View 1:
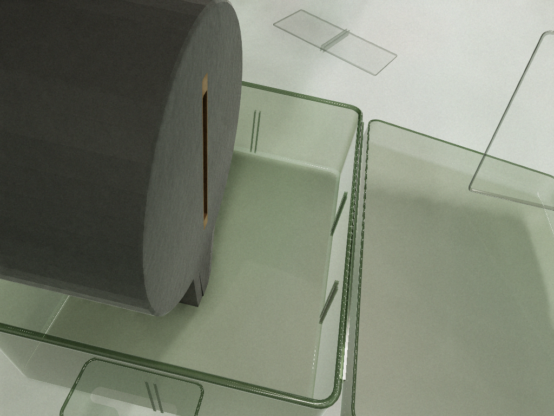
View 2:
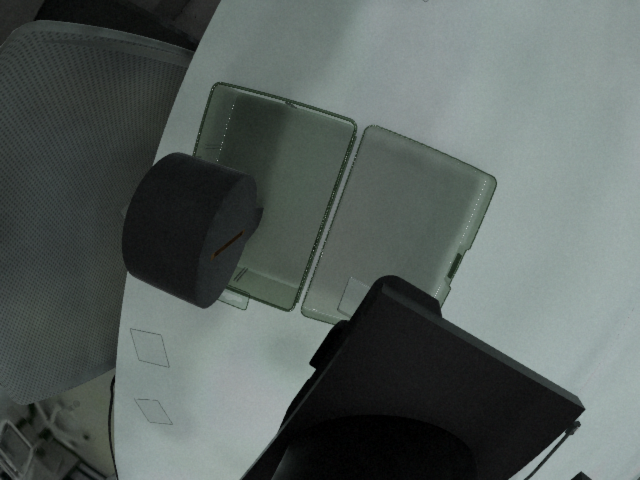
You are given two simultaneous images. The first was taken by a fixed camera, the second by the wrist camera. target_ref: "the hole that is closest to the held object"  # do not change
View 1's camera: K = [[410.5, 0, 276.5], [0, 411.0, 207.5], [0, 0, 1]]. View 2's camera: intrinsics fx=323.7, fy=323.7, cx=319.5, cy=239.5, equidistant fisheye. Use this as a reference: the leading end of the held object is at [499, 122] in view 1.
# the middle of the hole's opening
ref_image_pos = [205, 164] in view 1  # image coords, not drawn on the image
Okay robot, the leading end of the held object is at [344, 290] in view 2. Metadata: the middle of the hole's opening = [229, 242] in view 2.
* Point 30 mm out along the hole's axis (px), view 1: [296, 185]
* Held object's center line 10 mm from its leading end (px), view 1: [538, 130]
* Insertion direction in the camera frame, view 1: [-0.97, -0.22, 0.03]
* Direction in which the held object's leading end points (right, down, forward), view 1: [-0.94, -0.25, 0.22]
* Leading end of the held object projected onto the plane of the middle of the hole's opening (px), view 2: [214, 243]
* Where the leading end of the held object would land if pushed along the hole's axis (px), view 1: [215, 61]

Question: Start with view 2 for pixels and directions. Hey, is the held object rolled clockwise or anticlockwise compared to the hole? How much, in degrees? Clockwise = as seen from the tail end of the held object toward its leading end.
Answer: 1° clockwise

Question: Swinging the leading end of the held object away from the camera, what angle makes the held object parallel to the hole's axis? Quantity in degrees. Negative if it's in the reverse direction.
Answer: -3

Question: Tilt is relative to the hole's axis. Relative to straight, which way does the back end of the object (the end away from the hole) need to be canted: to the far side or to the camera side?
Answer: Far side

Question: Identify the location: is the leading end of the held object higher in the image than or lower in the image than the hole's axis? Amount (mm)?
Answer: 3.7 mm lower

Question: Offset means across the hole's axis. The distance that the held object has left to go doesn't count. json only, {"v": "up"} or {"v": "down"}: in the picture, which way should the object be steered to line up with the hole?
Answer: {"v": "up"}

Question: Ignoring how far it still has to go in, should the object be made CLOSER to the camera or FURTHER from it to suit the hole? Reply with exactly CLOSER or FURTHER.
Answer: FURTHER

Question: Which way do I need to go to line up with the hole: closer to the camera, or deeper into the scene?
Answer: Deeper into the scene.

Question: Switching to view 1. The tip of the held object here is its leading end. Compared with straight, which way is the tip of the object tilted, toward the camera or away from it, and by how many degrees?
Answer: Away from the camera, 11°
